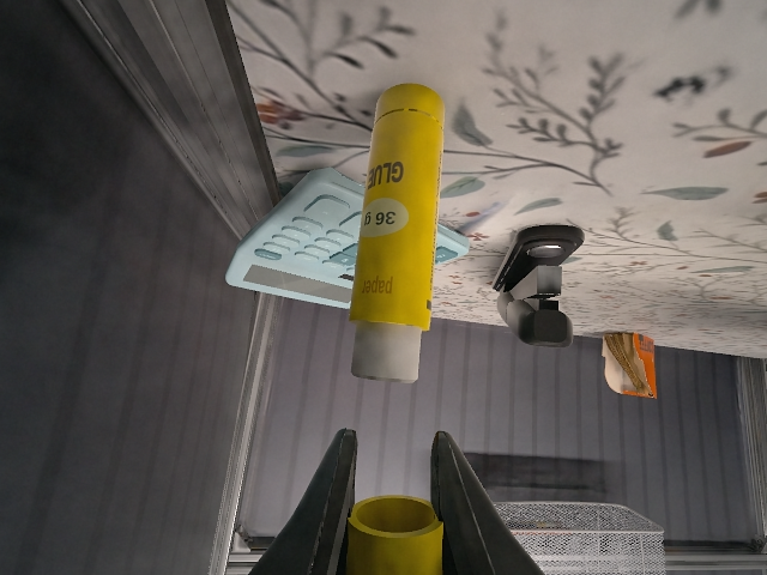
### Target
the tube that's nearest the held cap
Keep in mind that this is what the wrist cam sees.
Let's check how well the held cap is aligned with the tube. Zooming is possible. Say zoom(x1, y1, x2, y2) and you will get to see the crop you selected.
zoom(260, 235, 600, 575)
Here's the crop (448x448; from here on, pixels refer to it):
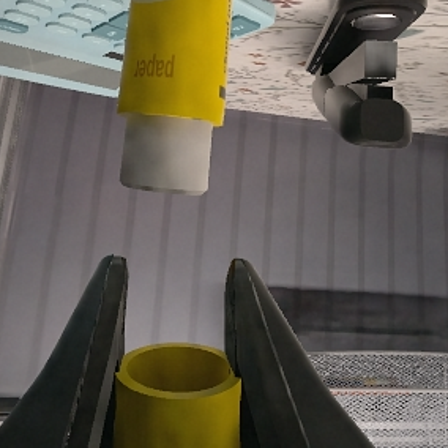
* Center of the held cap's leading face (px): (178, 366)
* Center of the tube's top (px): (162, 189)
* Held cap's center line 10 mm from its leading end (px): (178, 424)
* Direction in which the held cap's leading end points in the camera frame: [0.00, -0.97, 0.25]
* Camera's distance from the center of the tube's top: 9.7 cm
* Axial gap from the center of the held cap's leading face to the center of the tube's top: 34.2 mm
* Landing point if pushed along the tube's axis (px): (193, 193)
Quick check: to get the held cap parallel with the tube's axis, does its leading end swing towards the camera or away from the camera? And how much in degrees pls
Towards, 2 deg
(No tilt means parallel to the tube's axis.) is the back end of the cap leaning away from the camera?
no
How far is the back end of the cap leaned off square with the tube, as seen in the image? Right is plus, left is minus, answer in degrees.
6°
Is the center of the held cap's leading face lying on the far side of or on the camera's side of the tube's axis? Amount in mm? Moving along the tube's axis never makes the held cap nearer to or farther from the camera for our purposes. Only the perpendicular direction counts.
Can't tell exactly from this view: somewhere between 14.0 mm to the camera's side and 3.0 mm to the far side. I'd look again from closer, or from another side.
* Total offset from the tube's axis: 6.8 mm
